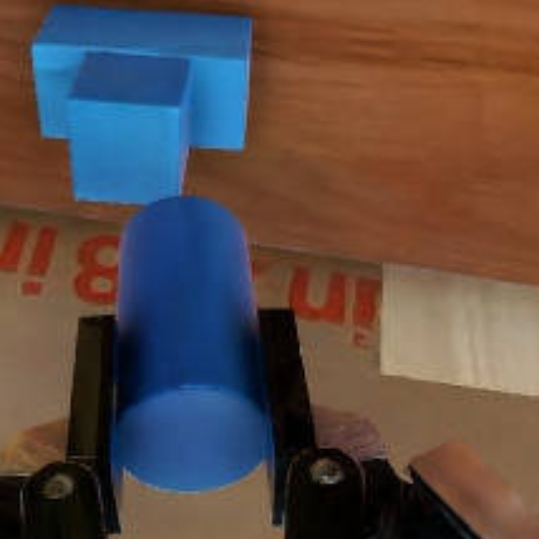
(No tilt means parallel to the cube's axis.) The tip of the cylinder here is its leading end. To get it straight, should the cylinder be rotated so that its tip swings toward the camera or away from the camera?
Toward the camera
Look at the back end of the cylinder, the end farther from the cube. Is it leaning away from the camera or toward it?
Toward it
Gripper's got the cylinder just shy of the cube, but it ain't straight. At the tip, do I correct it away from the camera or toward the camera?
Toward
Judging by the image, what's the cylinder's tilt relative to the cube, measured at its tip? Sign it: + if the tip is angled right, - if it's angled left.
-7.0°
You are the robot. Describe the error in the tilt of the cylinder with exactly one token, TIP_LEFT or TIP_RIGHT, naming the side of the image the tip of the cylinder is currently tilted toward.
TIP_LEFT
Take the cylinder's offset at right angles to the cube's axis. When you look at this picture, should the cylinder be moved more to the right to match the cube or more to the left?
left
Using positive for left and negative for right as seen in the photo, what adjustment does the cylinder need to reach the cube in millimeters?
+19 mm
